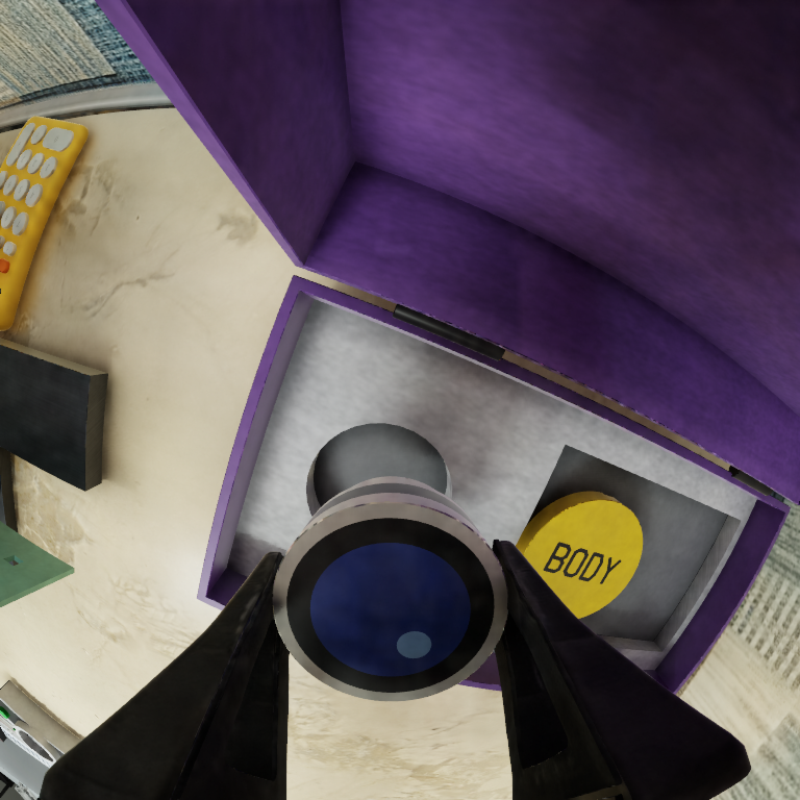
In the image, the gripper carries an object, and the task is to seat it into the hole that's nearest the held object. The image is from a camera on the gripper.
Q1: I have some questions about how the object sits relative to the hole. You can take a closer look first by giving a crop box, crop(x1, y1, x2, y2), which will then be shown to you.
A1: crop(210, 340, 540, 670)
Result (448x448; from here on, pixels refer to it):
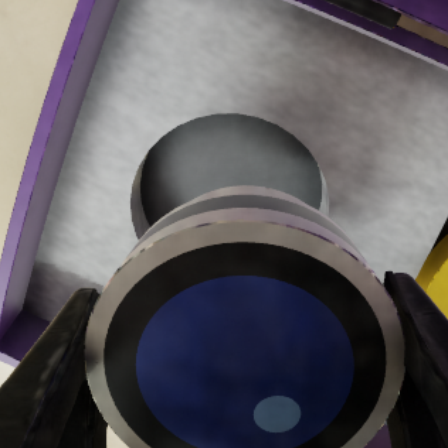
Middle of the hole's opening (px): (229, 211)
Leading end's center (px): (246, 282)
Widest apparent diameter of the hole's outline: 199 px
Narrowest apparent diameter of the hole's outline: 183 px
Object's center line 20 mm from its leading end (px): (245, 314)
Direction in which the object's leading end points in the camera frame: [-0.01, 0.02, 1.00]
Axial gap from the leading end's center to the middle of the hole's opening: 28 mm
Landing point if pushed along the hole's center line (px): (246, 236)
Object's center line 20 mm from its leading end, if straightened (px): (246, 326)

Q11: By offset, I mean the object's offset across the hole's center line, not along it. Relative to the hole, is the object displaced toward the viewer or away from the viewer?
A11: Away from the viewer

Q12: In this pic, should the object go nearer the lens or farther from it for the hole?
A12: Nearer

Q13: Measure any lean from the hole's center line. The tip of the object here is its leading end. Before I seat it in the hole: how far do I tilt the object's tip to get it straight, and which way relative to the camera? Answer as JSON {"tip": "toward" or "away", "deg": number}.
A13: {"tip": "toward", "deg": 9}

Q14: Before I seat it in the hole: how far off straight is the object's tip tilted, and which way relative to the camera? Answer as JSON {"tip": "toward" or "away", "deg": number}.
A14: {"tip": "away", "deg": 9}

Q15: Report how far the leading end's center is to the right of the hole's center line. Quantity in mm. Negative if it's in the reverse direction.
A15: 5

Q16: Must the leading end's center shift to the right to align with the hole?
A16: No
